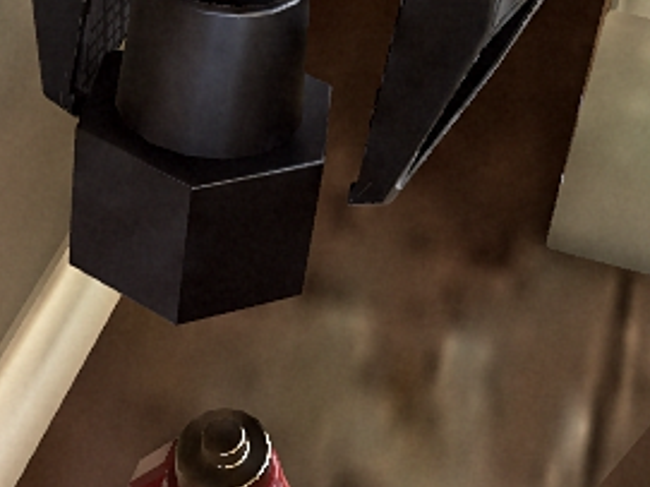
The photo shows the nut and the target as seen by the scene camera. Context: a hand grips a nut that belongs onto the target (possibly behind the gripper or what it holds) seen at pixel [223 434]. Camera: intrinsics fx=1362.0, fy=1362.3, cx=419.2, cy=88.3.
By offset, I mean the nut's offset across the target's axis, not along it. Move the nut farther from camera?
No
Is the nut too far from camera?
Yes
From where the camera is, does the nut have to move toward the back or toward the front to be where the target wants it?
front
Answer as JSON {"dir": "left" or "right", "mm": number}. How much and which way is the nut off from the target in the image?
{"dir": "left", "mm": 2.8}
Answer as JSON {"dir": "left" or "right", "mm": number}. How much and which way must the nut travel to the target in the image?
{"dir": "right", "mm": 2.8}
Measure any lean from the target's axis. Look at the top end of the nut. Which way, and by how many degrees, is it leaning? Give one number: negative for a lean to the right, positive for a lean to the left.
-5.7°
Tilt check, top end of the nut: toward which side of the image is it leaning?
Right
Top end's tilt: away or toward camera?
away
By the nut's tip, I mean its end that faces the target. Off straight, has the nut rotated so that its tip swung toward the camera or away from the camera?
Toward the camera
